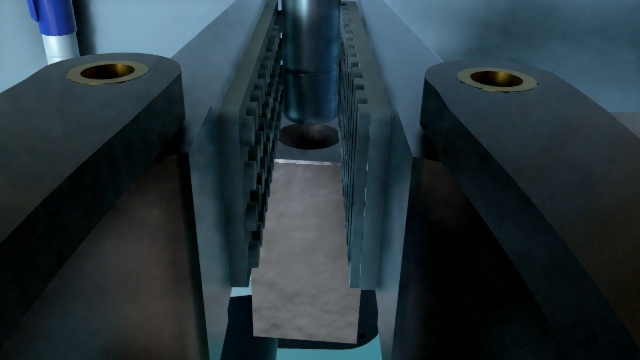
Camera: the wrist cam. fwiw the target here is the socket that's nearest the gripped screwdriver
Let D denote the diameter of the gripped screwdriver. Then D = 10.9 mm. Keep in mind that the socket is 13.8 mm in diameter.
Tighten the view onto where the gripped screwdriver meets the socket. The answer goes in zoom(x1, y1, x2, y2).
zoom(170, 0, 410, 240)
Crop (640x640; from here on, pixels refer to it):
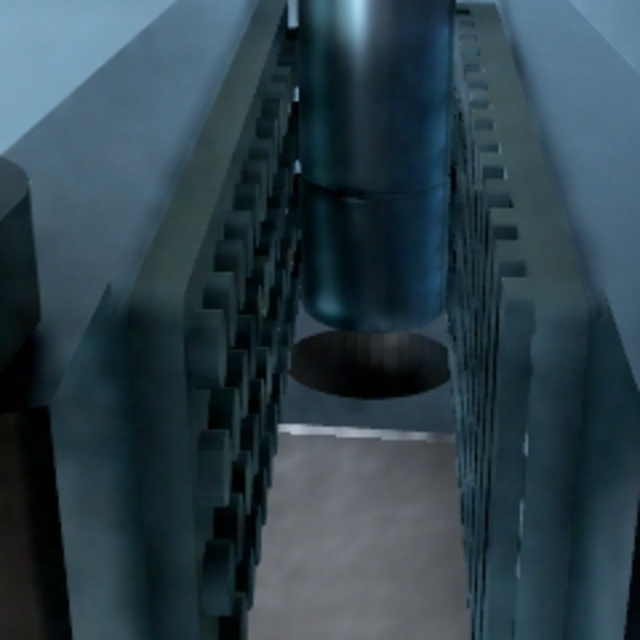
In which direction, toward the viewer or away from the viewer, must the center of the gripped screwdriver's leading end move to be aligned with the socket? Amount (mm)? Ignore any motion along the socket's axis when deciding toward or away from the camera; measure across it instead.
away, 3.2 mm
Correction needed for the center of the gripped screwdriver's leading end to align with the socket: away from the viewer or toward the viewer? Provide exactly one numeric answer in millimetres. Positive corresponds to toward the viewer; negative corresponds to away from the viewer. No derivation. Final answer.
-3.2
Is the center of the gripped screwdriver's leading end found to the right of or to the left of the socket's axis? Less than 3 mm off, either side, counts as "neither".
neither
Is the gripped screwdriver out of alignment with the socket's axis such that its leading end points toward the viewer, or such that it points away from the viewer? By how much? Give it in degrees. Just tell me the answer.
0°
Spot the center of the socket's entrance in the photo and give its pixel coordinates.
[370, 361]
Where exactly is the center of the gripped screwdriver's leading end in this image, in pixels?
[373, 306]
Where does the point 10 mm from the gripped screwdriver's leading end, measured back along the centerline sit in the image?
[374, 177]
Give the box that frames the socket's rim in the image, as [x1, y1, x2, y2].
[283, 327, 457, 399]
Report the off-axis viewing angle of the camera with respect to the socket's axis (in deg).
66°
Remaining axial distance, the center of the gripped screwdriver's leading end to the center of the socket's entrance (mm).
6.0 mm
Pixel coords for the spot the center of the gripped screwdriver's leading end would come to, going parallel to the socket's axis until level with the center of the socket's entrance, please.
[371, 378]
